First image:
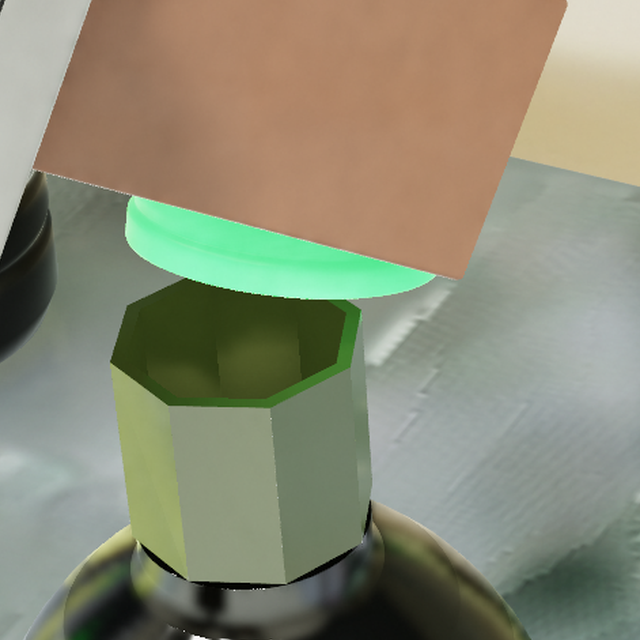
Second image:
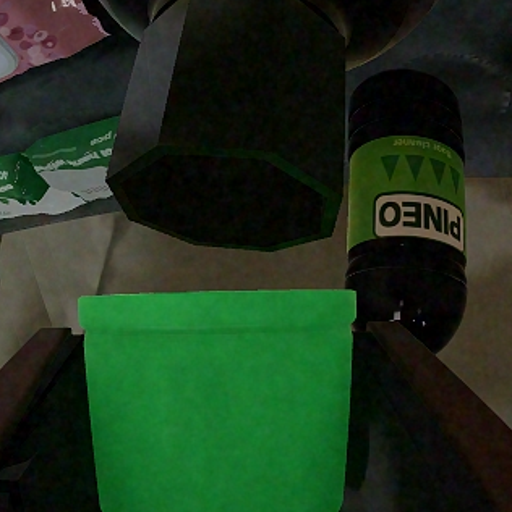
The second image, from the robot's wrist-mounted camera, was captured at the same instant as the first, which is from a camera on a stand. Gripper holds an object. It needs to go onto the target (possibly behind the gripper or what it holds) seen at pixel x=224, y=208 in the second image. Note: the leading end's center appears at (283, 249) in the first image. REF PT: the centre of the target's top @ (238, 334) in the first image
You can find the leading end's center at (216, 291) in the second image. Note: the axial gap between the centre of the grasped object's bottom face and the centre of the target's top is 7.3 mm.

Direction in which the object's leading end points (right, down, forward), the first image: [-0.11, 0.93, 0.35]
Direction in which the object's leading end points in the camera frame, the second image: [-0.03, -0.99, -0.16]
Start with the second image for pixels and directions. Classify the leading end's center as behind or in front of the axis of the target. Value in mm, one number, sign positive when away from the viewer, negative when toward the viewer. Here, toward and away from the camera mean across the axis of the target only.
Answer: 5.8
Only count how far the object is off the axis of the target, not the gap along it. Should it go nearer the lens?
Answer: Yes
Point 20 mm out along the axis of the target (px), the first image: (222, 155)
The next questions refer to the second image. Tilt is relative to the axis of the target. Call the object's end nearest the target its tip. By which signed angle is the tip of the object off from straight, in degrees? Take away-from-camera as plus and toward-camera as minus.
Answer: -16.1°
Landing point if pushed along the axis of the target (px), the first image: (288, 313)
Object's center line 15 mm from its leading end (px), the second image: (219, 423)
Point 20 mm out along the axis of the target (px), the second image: (198, 401)
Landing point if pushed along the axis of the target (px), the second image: (224, 230)
